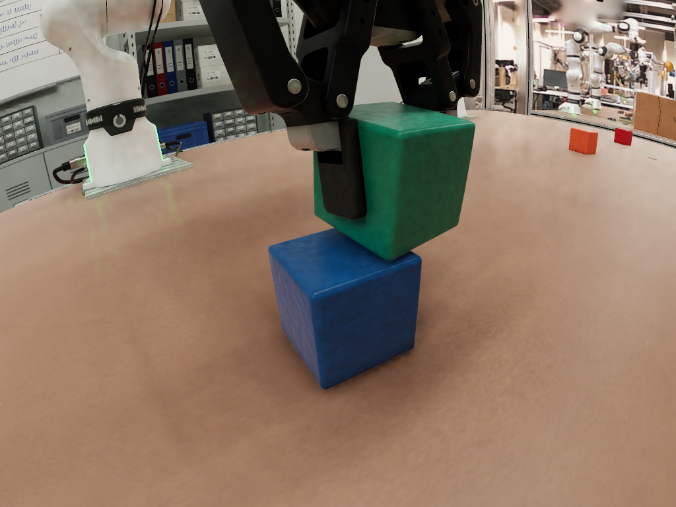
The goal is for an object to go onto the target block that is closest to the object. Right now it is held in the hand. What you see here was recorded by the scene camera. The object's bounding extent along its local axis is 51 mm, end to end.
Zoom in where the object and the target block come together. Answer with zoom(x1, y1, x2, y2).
zoom(160, 40, 570, 450)
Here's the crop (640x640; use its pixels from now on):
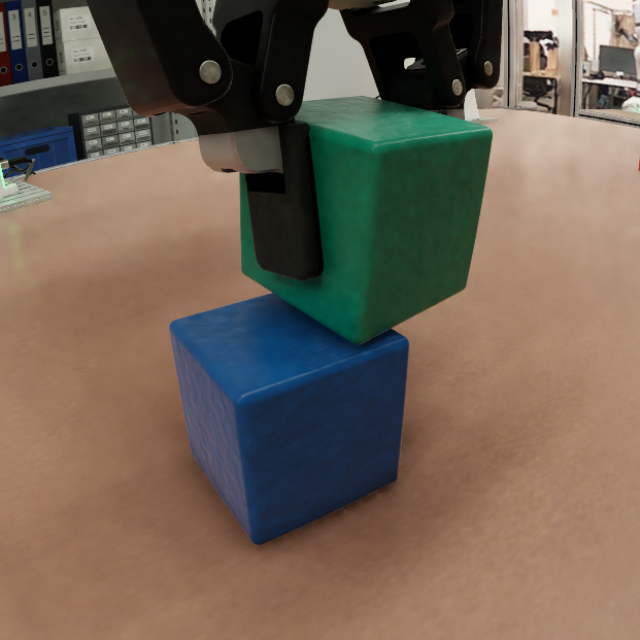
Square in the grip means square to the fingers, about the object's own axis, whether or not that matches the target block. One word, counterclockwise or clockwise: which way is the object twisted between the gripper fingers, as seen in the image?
counterclockwise
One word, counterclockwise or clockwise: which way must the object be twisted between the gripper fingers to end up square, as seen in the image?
clockwise
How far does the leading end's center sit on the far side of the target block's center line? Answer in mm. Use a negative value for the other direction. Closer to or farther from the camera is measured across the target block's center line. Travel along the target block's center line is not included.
20
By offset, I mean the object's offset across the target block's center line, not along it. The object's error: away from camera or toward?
Away from the camera.
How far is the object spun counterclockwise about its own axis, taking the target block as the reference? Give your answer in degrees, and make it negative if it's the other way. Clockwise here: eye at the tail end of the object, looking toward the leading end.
10
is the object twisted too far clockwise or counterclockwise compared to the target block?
counterclockwise
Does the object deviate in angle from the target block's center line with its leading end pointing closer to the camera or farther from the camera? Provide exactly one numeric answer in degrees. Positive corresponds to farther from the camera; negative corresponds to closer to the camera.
6
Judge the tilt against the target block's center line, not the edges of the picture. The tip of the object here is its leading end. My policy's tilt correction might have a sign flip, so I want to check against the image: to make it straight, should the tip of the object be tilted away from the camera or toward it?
The tip should be tilted toward the camera.
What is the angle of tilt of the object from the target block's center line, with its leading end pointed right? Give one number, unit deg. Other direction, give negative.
-4
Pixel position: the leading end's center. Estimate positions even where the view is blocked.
(354, 282)
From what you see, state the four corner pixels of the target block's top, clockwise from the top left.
(166, 319), (312, 279), (412, 337), (237, 399)
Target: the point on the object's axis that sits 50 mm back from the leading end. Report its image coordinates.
(368, 116)
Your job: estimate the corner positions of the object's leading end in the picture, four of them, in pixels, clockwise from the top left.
(239, 275), (352, 236), (466, 291), (356, 350)
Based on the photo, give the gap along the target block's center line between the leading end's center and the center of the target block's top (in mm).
4 mm
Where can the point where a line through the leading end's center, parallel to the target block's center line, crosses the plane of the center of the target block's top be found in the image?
(354, 295)
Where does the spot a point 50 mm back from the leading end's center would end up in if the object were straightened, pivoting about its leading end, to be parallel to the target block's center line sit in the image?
(352, 113)
